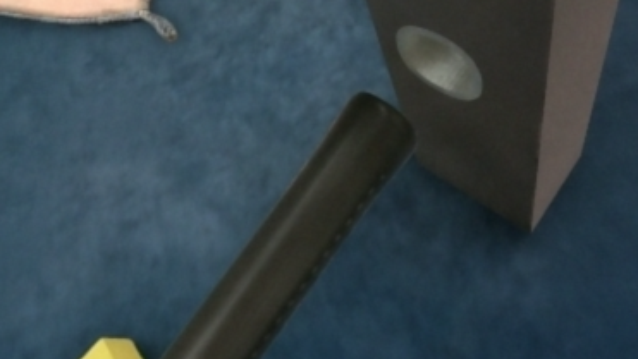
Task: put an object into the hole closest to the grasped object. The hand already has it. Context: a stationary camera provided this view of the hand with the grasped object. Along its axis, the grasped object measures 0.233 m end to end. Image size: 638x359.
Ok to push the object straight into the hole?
Not yet. Tilt the object's back end 5.4 deg towards the camera, pivoting on its leading end. Shift the object 2 mm right and 1 mm towards the camera. Then slide it straight in.
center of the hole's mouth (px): (436, 64)
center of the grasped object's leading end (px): (389, 113)
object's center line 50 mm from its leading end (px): (275, 270)
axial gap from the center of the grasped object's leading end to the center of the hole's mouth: 19 mm
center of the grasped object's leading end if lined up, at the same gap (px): (395, 116)
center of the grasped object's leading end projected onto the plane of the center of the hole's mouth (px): (430, 61)
